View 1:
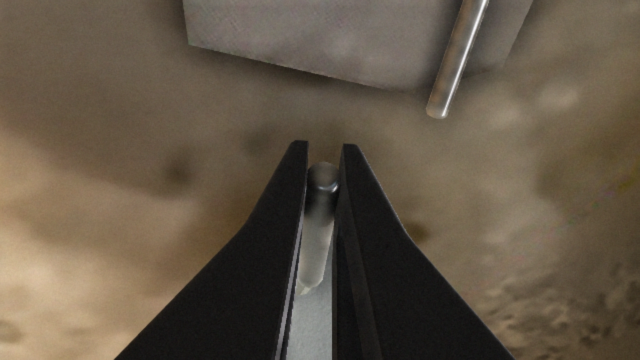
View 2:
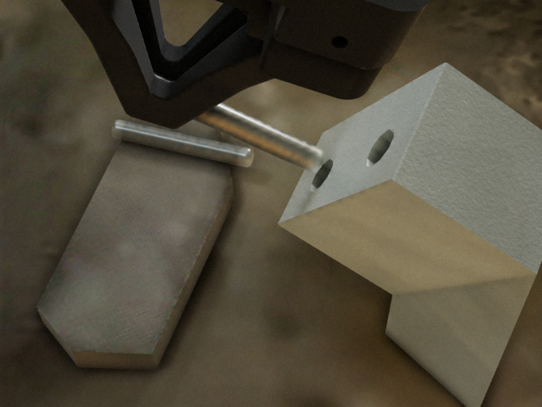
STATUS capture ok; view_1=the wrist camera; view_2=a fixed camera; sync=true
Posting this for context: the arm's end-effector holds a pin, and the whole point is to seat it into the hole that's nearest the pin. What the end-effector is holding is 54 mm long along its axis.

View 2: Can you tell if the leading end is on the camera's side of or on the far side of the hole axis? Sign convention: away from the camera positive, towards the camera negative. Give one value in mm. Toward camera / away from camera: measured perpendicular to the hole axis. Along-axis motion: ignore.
+2.1

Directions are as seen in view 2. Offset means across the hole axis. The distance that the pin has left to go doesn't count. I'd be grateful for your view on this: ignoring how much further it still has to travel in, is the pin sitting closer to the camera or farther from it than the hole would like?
farther

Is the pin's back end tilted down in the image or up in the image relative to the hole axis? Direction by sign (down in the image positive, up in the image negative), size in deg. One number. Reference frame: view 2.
+8

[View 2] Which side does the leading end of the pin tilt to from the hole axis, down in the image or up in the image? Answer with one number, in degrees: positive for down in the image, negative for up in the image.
-8
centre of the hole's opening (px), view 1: [295, 276]
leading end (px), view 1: [309, 276]
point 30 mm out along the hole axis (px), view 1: [321, 233]
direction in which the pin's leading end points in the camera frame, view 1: [-0.07, 0.50, 0.86]
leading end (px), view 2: [319, 162]
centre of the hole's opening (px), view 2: [321, 175]
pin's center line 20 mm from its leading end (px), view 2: [257, 133]
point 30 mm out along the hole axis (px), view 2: [231, 117]
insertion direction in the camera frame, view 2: [0.83, 0.51, 0.24]
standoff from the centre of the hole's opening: 1.9 mm
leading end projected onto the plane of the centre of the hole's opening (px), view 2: [325, 166]
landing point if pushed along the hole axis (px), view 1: [307, 278]
